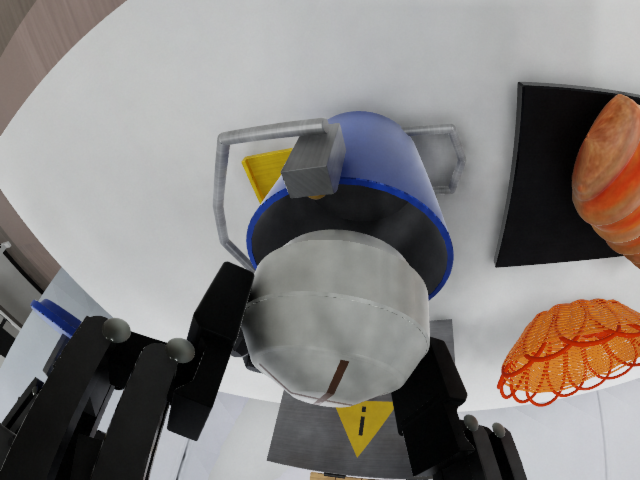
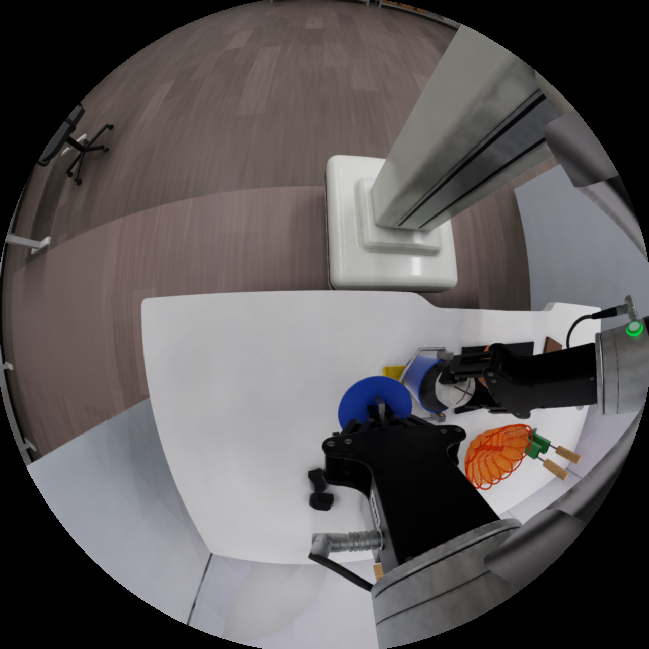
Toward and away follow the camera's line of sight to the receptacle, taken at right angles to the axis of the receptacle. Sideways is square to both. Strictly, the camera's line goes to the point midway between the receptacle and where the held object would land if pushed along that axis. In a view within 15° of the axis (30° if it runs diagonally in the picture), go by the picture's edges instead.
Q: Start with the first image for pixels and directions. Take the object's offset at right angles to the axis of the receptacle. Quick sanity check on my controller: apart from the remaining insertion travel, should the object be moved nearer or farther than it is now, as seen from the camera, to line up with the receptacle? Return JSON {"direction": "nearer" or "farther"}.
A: {"direction": "farther"}
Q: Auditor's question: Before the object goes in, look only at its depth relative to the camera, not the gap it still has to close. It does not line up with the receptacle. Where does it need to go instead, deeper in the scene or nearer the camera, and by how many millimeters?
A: Deeper in the scene, 7.7 mm
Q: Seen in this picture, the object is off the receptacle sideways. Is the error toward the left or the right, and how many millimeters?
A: Toward the left, 0.8 mm
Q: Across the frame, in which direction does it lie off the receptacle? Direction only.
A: left
